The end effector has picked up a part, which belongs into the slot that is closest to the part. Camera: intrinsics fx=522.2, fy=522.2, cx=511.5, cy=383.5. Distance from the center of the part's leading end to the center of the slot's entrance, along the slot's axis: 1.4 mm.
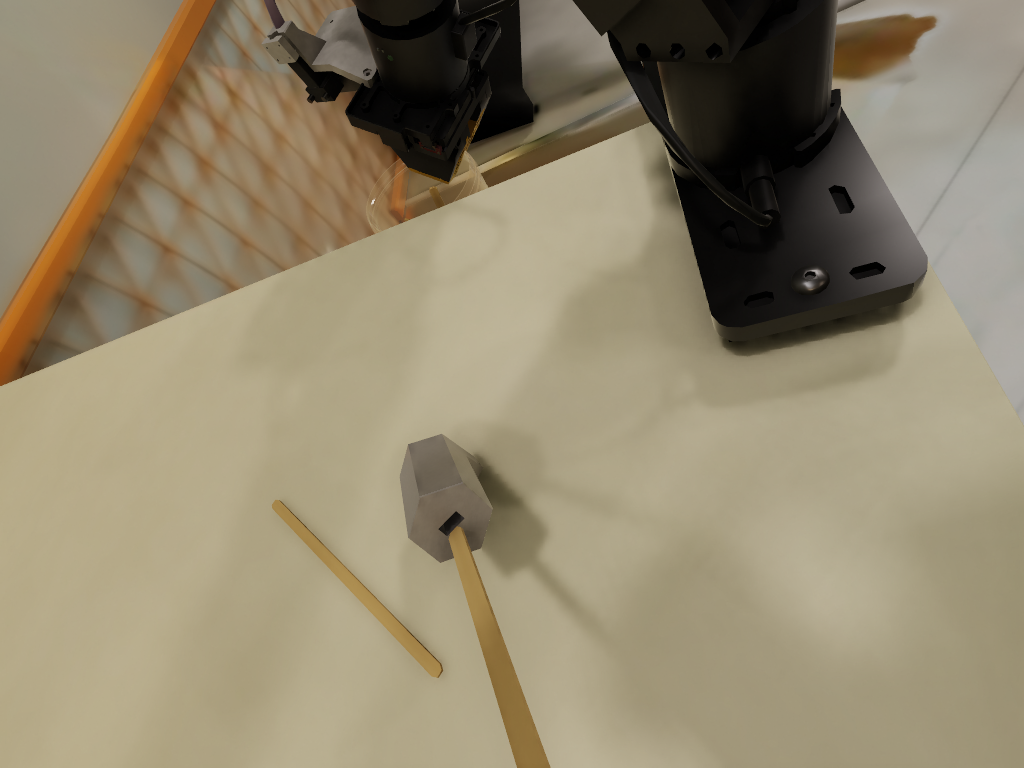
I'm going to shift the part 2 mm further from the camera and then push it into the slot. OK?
Not yet. That move goes the wrong way. Move the part 2 mm nearer to the camera. Then push it straight in.
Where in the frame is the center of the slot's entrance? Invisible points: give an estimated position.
(451, 523)
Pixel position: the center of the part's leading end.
(454, 530)
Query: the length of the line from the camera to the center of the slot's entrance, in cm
18.1 cm
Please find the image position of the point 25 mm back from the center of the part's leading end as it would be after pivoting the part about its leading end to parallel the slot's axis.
(468, 572)
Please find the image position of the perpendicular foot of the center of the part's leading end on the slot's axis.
(452, 525)
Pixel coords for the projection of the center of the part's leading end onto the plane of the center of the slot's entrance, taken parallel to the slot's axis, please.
(454, 528)
